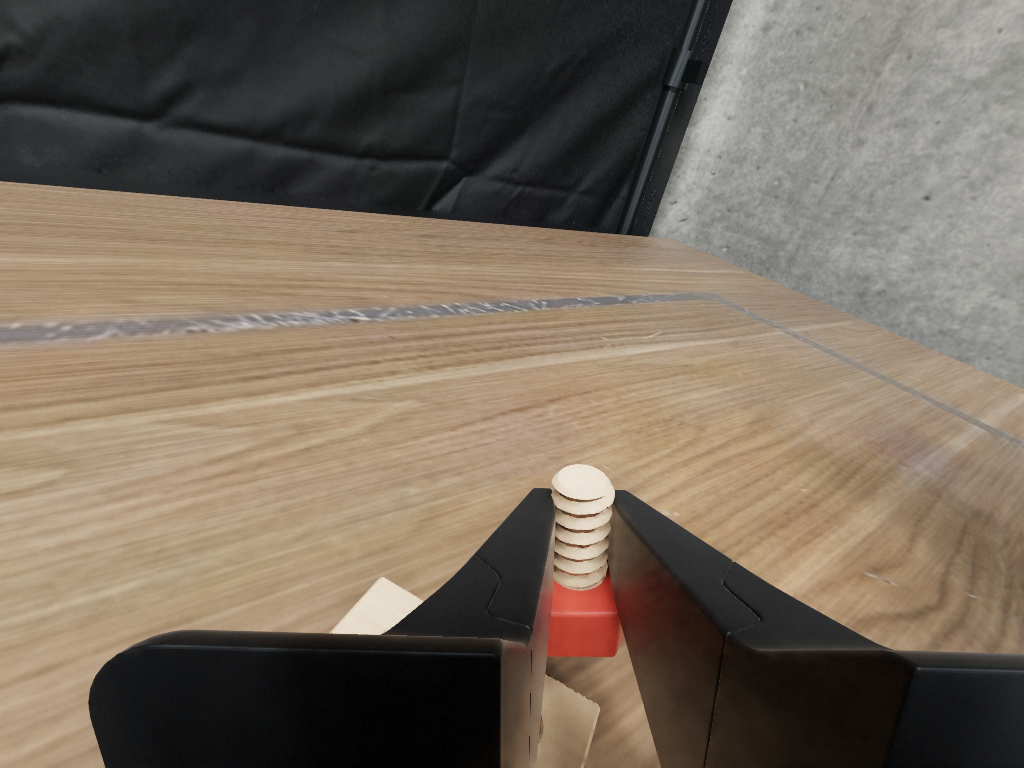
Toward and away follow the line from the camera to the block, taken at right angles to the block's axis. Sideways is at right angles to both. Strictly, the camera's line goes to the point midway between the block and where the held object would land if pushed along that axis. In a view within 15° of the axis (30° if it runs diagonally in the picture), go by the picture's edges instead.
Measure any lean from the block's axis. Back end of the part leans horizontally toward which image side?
Left

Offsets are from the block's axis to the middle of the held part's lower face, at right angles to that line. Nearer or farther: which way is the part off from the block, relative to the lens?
Farther

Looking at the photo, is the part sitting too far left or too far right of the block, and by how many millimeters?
Too far right, 18 mm

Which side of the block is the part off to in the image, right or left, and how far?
Right, 18 mm
